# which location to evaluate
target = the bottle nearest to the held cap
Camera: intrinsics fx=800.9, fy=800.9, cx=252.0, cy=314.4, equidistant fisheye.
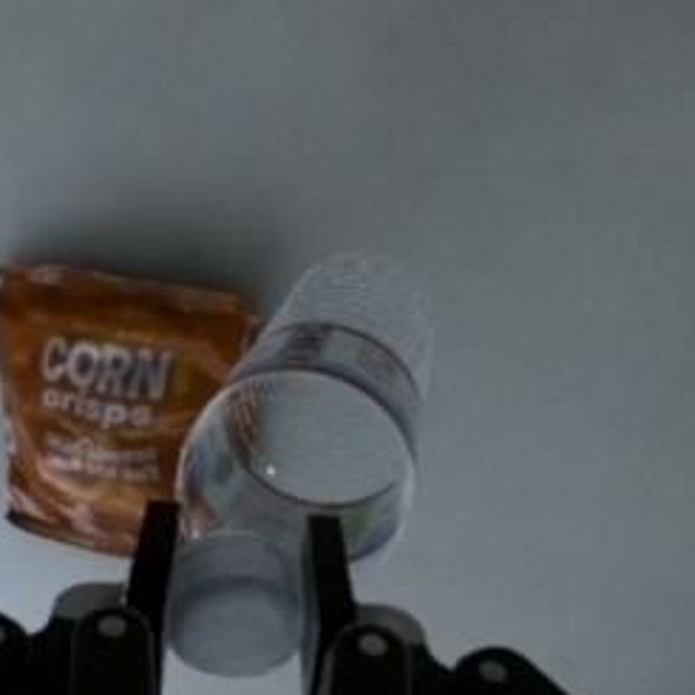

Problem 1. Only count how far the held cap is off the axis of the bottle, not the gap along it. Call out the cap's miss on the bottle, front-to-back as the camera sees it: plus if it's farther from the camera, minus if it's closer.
-10 mm
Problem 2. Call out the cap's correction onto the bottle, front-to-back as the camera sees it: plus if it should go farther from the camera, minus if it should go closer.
+10 mm
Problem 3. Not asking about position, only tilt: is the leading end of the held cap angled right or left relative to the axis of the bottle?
left
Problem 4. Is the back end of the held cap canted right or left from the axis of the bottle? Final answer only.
right
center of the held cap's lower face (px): (234, 585)
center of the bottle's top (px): (262, 562)
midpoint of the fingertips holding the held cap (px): (239, 544)
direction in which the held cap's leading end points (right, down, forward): [-0.02, -0.33, 0.94]
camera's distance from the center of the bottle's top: 19.1 cm
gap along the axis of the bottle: 23 mm
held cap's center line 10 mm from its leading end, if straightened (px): (220, 615)
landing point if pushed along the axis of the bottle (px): (262, 524)
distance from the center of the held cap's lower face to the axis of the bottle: 11 mm
